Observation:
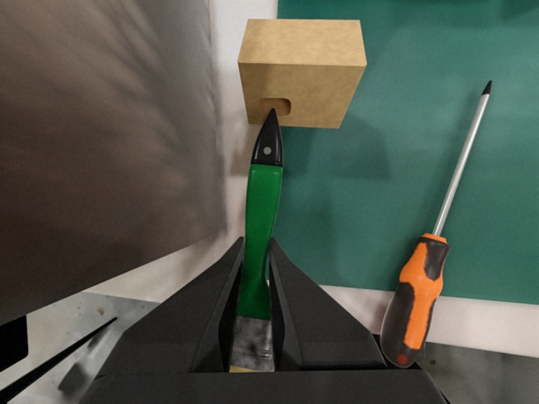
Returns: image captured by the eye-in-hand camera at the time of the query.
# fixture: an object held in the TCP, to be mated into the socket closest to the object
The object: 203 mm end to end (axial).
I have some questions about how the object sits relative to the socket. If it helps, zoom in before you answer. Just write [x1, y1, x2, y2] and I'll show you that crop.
[180, 60, 320, 200]
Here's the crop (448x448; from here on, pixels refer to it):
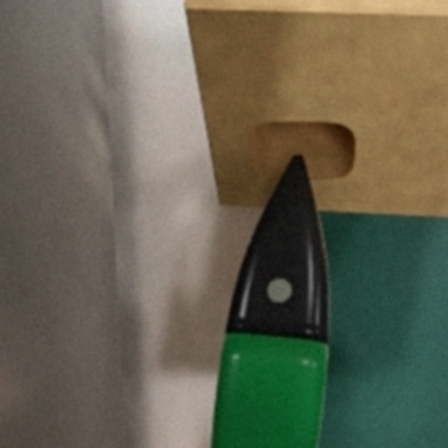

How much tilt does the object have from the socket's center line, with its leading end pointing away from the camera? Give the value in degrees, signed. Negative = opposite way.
-20

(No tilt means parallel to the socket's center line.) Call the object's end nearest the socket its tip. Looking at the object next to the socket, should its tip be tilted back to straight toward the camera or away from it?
Its tip should be tilted back away from the camera.

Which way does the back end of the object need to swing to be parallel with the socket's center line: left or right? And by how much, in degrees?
0 deg

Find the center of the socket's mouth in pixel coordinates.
[301, 152]

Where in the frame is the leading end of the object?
[298, 158]

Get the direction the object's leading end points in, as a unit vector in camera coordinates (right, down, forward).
[0.12, -0.99, 0.02]

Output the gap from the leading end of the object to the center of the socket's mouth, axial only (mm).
1.4

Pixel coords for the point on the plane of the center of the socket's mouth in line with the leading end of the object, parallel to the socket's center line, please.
[299, 153]
